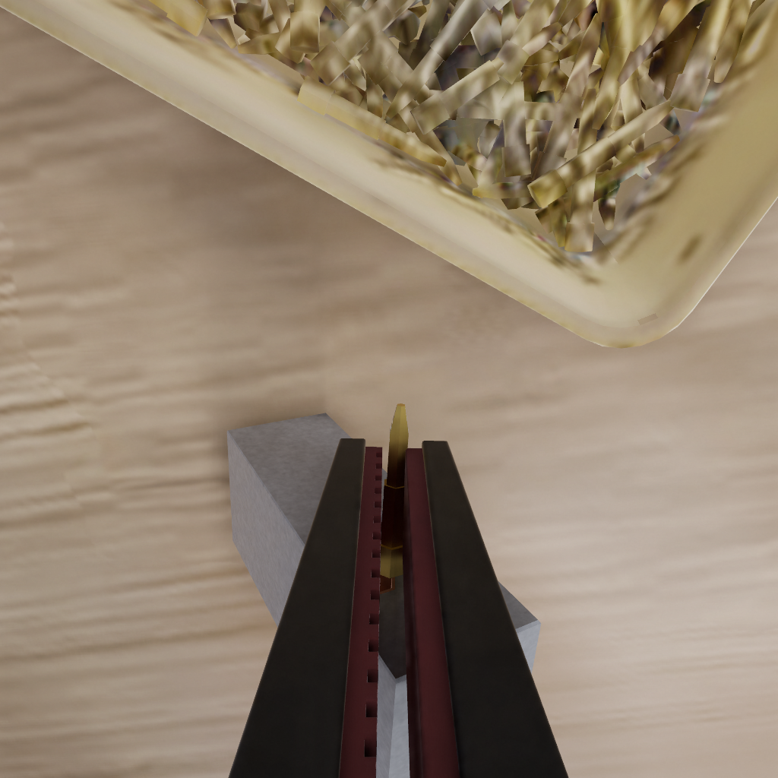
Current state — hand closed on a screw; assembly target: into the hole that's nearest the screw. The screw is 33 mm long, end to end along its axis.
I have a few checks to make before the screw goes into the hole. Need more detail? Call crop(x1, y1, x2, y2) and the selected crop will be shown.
crop(290, 410, 510, 630)
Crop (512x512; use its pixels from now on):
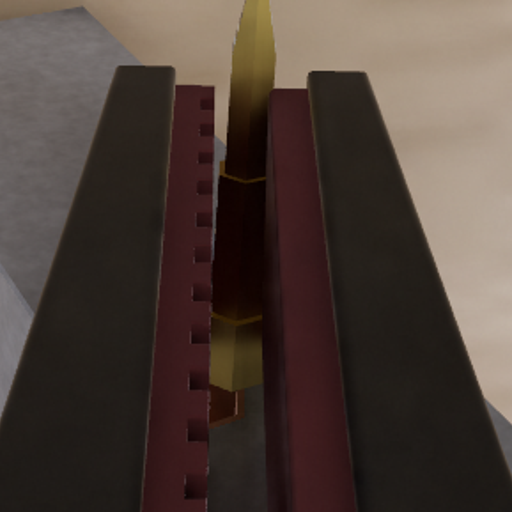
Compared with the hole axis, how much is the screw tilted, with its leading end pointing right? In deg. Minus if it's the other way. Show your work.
Leading end at (232, 369)
30 mm back along its center line: (256, 25)
If it were straight, that would be at (253, 39)
The difference has a component of 2.4 px right
At about 13.44 px/mm, that's 2.4 / 13.44 = 0.2 mm
Its back end leans asin(0.2 / 30) = 0° that way
Final answer: 0
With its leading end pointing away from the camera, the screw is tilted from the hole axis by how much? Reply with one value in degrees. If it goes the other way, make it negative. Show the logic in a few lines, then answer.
If it were straight, the screw would be seen about 51° from end-on
It's seen about 56° from end-on
Its back end leans 56 - 51 = 5° away from the camera, so its leading end points toward the camera
Final answer: -5
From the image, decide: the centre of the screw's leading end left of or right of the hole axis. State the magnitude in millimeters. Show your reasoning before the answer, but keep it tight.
Leading end at (232, 369), hole at (198, 396)
Gap along the axis ≈ 2.7 mm
Pushed straight in, it lands at (230, 396)
Its miss has a component of 31.4 px right
Scale that way ≈ 12.18 px/mm
Offset = 31.4 / 12.18 = 2.6 mm
Final answer: right, 2.6 mm
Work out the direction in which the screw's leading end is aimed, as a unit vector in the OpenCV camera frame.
[-0.06, 0.95, 0.30]
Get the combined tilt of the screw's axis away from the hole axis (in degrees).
5°
